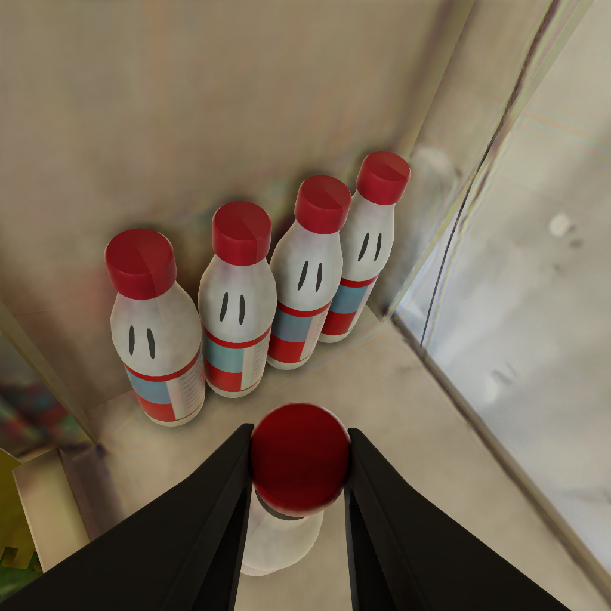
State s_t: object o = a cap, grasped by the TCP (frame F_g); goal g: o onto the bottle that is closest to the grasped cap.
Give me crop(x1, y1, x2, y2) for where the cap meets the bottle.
crop(220, 340, 410, 530)
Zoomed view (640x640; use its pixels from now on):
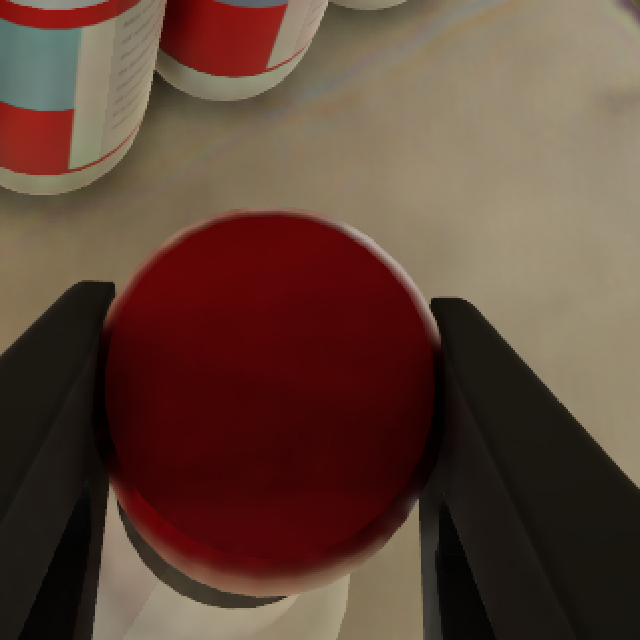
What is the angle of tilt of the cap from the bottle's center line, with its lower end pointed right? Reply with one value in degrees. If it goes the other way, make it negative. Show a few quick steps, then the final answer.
Lower end at [267, 413]
10 mm back along its center line: [268, 389]
If it were straight, that would be at [289, 378]
The difference has a component of 19.8 px left
At about 14.1 px/mm, that's 19.8 / 14.1 = 1.4 mm
Its top leans asin(1.4 / 10) = 8° that way, so its lower end points right
Final answer: 8
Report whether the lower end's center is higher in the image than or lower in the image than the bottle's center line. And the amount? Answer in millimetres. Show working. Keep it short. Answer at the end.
Lower end at [267, 413], bottle at [237, 472]
Gap along the axis ≈ 18.8 mm
Pushed straight on, it lands at [235, 466]
Its miss has a component of 5.9 px up in the image
Scale that way ≈ 12.22 px/mm
Offset = 5.9 / 12.22 = 0.5 mm
Final answer: 0.5 mm higher
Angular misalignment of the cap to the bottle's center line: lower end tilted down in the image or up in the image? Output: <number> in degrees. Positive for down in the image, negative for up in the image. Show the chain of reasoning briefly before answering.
Lower end at [267, 413]
10 mm back along its center line: [268, 389]
If it were straight, that would be at [289, 378]
The difference has a component of 11.7 px down in the image
At about 14.6 px/mm, that's 11.7 / 14.6 = 0.8 mm
Its top leans asin(0.8 / 10) = 5° that way, so its lower end points up in the image
Final answer: -5
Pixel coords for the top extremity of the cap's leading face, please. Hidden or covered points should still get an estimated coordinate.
[269, 248]
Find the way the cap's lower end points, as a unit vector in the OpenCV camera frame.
[-0.02, 0.48, 0.87]
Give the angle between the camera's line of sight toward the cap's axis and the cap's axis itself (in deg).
9
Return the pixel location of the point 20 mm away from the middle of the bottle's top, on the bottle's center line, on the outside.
[272, 416]
